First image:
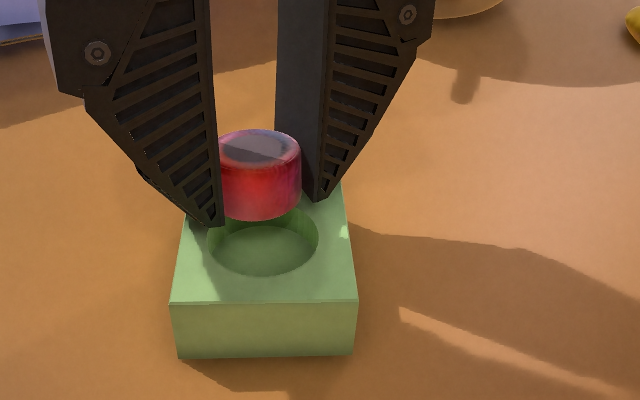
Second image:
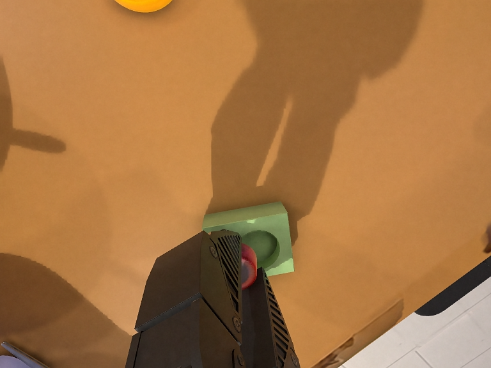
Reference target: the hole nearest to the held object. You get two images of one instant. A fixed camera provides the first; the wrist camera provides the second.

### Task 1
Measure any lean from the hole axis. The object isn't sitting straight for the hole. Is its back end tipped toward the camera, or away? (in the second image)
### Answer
Away

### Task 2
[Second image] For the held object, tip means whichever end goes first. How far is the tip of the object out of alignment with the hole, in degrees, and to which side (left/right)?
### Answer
6 degrees, right

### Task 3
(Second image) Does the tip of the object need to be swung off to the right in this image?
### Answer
No.

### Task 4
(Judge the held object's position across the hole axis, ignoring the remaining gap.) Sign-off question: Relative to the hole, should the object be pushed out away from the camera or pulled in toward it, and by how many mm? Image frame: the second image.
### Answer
In toward the camera, 2 mm

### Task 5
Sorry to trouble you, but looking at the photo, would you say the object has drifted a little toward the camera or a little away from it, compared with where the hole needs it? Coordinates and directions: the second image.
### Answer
away

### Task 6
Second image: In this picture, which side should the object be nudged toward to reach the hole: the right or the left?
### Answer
It should be nudged toward the right.

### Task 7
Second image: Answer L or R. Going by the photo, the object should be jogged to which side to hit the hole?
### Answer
R
